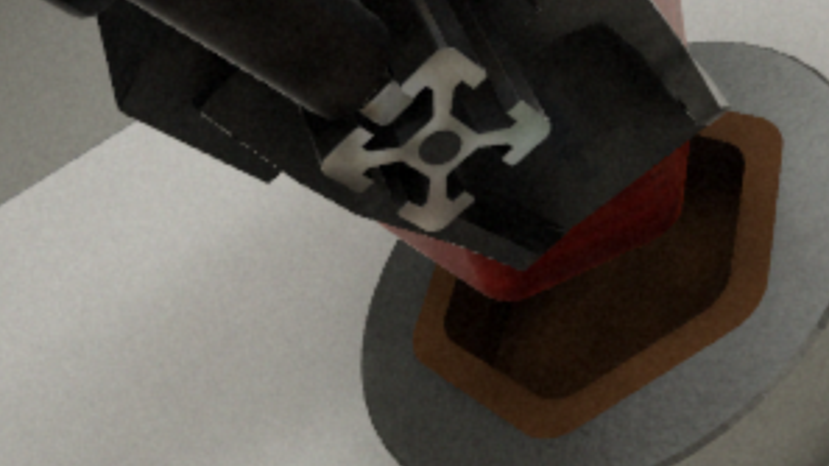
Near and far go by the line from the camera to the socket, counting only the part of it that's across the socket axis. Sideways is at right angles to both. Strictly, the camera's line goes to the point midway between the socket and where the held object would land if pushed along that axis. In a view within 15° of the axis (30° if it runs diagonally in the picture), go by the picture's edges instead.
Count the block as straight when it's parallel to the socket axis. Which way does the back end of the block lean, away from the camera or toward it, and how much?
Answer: Toward the camera, 14 degrees.
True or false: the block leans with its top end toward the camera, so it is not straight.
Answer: True
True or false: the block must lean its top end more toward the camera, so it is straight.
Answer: False
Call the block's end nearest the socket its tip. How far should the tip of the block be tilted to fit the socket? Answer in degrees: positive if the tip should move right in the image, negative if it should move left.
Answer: +13°
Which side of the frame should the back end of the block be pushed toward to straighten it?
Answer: Left
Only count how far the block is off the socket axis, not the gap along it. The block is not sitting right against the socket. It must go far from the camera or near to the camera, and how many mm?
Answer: Near to the camera, by 9 mm.
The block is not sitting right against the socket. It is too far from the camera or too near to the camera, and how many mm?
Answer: Too far from the camera, by 9 mm.
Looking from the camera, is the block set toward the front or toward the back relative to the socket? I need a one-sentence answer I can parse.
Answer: It is set toward the back.
